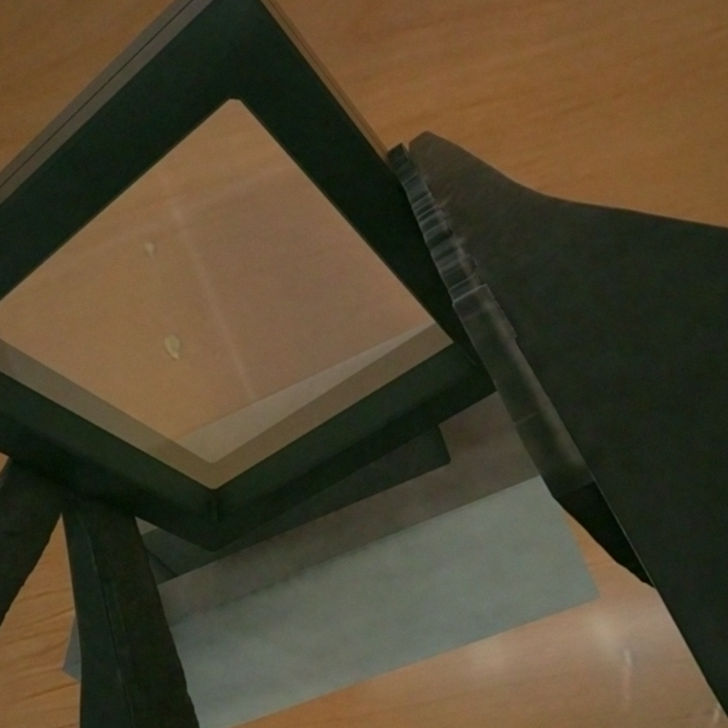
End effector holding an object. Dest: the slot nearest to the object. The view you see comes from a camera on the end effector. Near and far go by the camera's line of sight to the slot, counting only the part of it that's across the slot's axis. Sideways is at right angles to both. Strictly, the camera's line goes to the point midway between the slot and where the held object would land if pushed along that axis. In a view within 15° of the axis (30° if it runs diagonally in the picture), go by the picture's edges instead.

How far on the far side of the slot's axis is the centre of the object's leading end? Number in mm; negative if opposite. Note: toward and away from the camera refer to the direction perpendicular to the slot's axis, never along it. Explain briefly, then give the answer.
Leading end at (352, 441), slot at (275, 504)
Gap along the axis ≈ 9.4 mm
Pushed straight in, it lands at (374, 472)
Its miss has a component of 36.8 px closer to the camera
Scale that way ≈ 3.59 px/mm
Offset = 36.8 / 3.59 = 10.3 mm
Final answer: -10.3
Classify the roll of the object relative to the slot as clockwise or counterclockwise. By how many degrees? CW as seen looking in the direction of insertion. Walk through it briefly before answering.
Across its leading end, its midline runs from (211, 525) to (525, 339)
Matched to the slot, that would run from (212, 528) to (523, 336)
So it's rolled about 1° clockwise
Final answer: Clockwise, 1°
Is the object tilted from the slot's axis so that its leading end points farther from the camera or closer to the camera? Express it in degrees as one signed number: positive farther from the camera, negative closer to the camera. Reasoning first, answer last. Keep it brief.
If it were straight, the object would be seen about 48° from end-on
It's seen about 45° from end-on
Its back end leans 48 - 45 = 3° closer to the camera, so its leading end points farther from the camera
Final answer: 3
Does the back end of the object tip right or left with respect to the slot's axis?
Left
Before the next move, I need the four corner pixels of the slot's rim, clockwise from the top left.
(133, 538), (432, 407), (452, 462), (122, 599)
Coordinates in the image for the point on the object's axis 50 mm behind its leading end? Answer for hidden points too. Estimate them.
(141, 278)
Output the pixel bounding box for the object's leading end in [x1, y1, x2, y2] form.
[210, 313, 541, 555]
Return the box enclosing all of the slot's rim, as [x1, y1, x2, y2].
[122, 407, 452, 599]
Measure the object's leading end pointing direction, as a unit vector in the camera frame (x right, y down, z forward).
[0.60, 0.51, 0.62]
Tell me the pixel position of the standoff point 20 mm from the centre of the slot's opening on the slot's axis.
(221, 442)
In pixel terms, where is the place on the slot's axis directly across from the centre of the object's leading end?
(251, 476)
